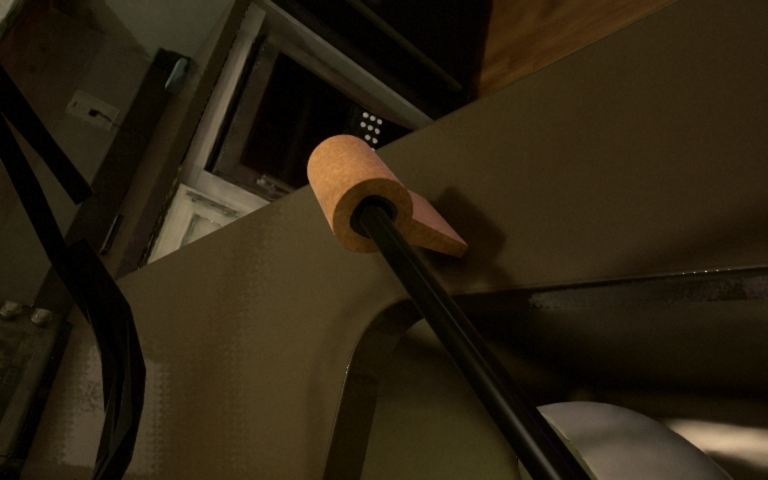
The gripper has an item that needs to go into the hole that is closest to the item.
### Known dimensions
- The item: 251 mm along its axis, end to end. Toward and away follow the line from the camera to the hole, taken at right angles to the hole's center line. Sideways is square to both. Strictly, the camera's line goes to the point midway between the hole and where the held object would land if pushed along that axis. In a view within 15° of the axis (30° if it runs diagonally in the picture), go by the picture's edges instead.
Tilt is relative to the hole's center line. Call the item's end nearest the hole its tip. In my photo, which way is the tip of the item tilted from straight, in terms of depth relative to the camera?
Toward the camera
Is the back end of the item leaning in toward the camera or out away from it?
away
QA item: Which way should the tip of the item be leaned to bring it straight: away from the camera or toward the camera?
The tip should be leaned 2° away from the camera.
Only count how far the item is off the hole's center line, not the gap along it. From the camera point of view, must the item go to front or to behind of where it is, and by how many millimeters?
To behind, 3.6 mm
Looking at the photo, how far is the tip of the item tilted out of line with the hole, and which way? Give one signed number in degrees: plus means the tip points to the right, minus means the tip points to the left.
-2°
